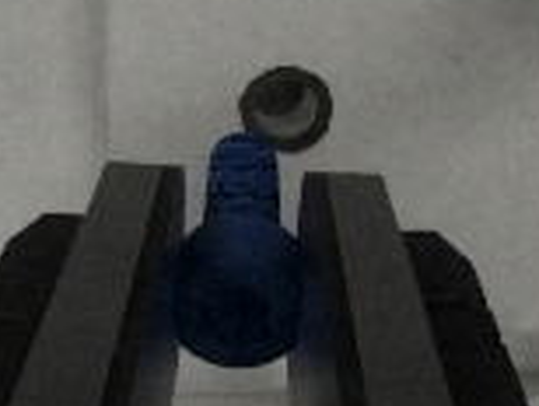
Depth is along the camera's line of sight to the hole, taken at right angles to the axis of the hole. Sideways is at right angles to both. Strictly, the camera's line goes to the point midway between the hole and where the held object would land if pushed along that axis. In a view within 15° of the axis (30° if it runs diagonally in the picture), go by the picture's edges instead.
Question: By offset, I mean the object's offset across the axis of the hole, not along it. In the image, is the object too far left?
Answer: Yes

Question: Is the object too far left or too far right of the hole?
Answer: left

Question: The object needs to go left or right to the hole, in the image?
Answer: Right

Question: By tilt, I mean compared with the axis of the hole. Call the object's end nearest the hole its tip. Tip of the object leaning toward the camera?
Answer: Yes

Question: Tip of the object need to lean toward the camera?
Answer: No

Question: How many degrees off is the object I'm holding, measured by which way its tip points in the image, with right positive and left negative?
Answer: 8°
